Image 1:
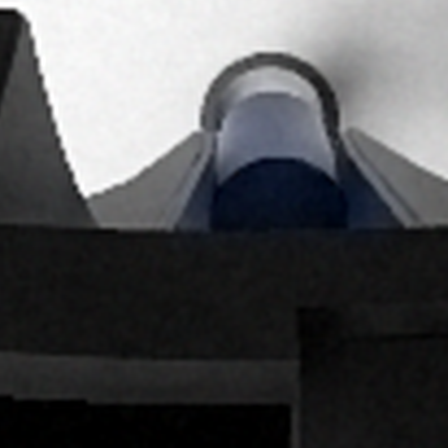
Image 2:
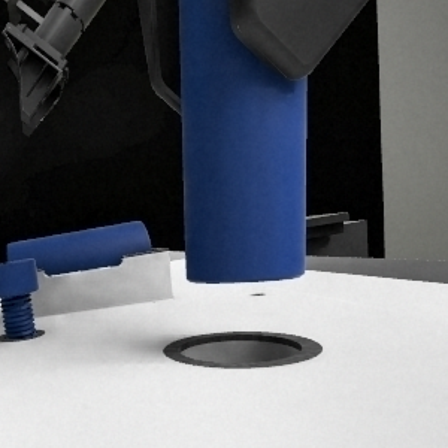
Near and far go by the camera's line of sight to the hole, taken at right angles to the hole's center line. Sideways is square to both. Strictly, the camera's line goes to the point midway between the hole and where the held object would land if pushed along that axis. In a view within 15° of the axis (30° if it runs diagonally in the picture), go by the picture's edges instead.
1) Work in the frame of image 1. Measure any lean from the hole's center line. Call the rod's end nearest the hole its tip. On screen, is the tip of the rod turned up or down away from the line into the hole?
up
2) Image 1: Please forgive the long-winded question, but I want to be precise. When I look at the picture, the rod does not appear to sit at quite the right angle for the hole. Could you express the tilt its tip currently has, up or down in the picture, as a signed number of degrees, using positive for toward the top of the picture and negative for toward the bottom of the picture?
+4.8°
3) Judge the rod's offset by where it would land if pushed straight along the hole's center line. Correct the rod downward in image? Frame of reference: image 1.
No
